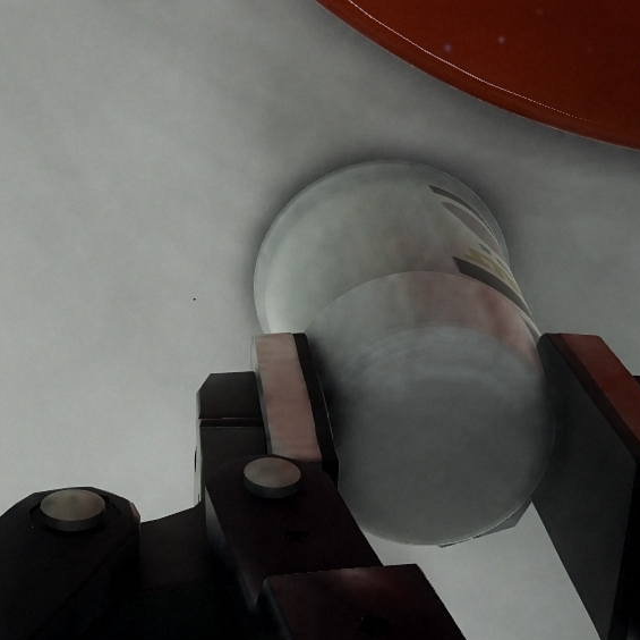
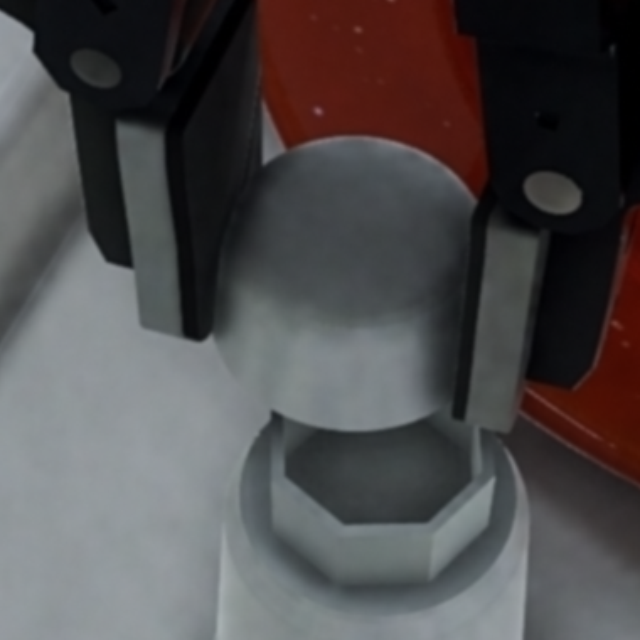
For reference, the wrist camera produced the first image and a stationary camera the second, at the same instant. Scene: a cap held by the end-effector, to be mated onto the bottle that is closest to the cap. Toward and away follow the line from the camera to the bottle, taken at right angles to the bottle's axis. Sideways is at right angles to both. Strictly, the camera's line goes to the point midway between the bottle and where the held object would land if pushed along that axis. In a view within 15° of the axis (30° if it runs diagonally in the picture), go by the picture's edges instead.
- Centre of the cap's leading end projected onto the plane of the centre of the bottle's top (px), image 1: (406, 376)
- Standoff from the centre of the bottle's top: 4.5 mm

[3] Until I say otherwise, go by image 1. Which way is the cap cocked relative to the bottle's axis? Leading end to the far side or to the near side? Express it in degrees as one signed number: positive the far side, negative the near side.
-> 0
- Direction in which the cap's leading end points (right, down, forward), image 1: [0.01, -0.38, 0.92]
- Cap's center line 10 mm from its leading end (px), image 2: (356, 257)
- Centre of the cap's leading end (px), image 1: (412, 391)
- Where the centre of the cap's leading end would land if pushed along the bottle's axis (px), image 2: (354, 334)
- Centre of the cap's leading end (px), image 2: (354, 311)
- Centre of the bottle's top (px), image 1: (455, 462)
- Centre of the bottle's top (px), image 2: (382, 438)
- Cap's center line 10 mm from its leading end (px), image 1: (426, 427)

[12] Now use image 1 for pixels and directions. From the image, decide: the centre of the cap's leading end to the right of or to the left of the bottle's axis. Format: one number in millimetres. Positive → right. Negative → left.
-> -1.7

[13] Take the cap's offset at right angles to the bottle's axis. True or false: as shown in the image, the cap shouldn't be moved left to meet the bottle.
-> True
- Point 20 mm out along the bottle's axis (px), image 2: (388, 336)

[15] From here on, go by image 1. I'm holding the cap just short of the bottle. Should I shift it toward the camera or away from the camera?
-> I should shift it away from the camera.

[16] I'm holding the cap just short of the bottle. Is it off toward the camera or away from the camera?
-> It's off toward the camera.

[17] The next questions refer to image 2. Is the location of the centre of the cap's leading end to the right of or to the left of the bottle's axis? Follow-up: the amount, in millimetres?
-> Left, 3.7 mm

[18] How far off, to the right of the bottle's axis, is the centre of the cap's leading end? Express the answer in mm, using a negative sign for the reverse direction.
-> -3.7
